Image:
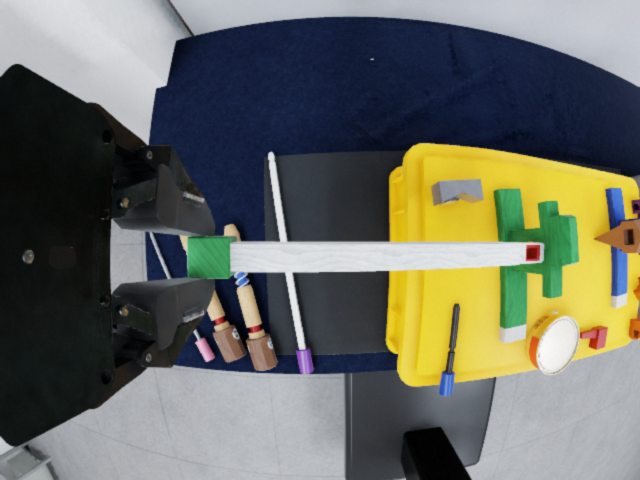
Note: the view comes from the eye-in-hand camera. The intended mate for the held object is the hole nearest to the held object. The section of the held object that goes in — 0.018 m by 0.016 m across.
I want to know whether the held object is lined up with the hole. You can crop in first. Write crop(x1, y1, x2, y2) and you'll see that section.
crop(400, 150, 640, 390)
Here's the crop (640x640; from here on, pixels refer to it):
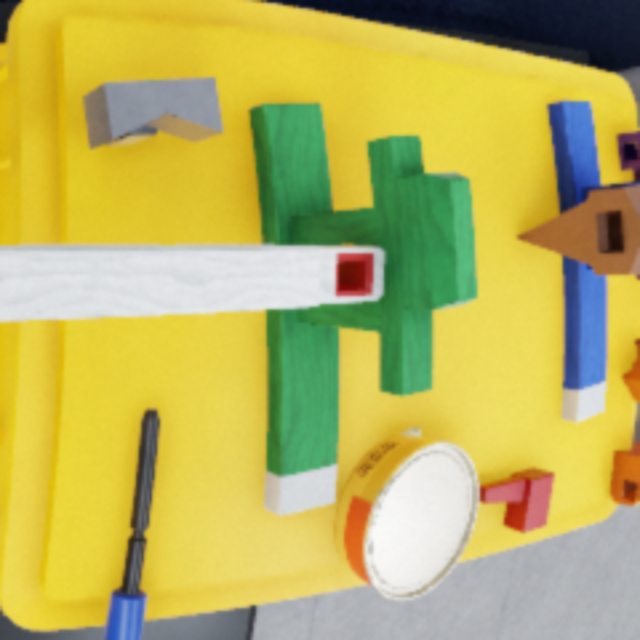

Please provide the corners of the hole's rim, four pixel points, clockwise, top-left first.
(595, 212), (621, 210), (624, 252), (598, 253)

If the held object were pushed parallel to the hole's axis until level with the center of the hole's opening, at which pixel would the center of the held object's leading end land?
(613, 232)

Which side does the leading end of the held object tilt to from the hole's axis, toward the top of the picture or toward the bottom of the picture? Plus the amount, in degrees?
down, 4 deg

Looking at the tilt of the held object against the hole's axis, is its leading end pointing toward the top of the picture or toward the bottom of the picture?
down

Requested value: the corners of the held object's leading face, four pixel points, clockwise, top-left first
(358, 248), (386, 249), (383, 296), (356, 293)

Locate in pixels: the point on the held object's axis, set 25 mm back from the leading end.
(325, 273)

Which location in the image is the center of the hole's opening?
(609, 232)

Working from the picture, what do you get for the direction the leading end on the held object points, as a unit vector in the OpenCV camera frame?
[0.99, 0.00, 0.12]

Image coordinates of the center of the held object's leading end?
(371, 272)

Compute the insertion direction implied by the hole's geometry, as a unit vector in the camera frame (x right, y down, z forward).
[1.00, -0.09, -0.05]

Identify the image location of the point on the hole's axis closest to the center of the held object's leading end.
(367, 271)

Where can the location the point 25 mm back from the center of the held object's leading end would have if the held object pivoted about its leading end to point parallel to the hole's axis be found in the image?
(317, 279)

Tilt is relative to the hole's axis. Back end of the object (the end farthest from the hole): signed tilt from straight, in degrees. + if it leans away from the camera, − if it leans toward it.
-10°

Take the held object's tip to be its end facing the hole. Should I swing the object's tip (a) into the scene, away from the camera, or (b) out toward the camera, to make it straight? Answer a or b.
b
